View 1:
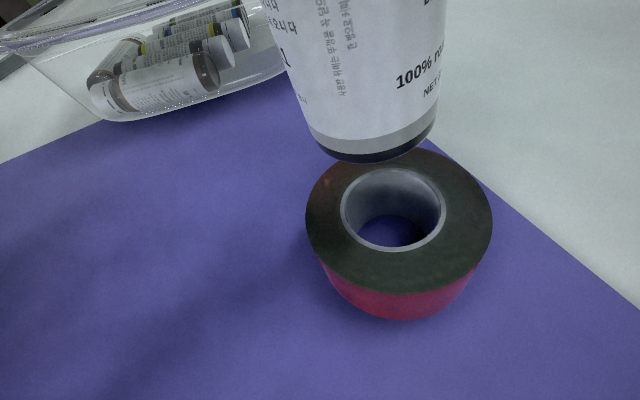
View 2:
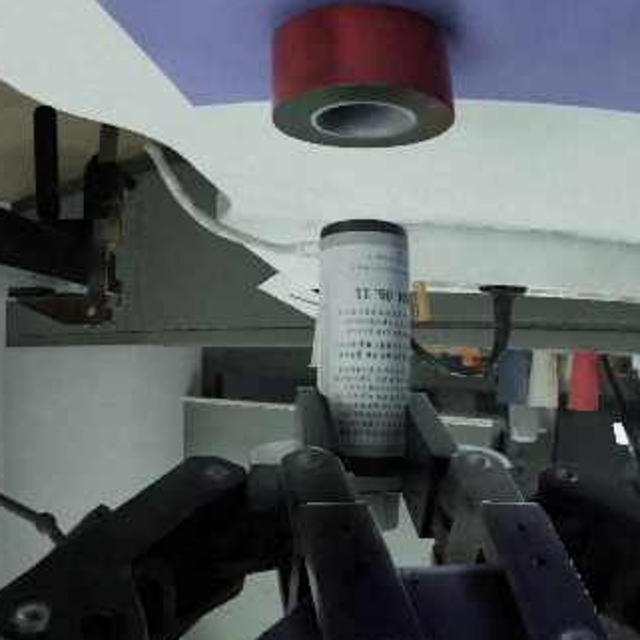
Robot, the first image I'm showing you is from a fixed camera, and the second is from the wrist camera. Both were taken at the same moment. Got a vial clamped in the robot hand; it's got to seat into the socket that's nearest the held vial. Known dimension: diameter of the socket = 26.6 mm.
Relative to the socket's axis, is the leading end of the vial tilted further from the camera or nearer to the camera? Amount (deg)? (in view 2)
Further, 4.6°
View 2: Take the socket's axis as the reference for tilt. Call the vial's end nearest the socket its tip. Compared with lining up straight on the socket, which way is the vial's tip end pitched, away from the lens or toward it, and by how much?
Away from the lens, 4.6°
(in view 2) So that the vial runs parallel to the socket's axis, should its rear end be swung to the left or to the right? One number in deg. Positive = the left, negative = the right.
0.4
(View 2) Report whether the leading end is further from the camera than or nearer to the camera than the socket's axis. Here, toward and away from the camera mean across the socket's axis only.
Nearer
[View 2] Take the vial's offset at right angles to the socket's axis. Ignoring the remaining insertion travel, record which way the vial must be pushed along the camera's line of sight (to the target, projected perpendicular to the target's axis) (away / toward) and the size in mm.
Away, 4.8 mm
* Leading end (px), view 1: [371, 122]
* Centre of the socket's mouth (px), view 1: [390, 205]
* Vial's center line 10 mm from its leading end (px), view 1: [364, 76]
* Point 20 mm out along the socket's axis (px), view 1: [391, 156]
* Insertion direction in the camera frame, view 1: [0.19, 0.59, 0.79]
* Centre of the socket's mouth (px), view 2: [363, 121]
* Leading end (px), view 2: [364, 229]
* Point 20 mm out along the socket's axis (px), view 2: [365, 188]
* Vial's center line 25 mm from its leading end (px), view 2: [364, 322]
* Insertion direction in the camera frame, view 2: [0.02, -1.00, -0.09]
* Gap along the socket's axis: 32.7 mm
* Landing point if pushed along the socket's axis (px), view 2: [362, 115]
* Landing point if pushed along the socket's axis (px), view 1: [376, 213]
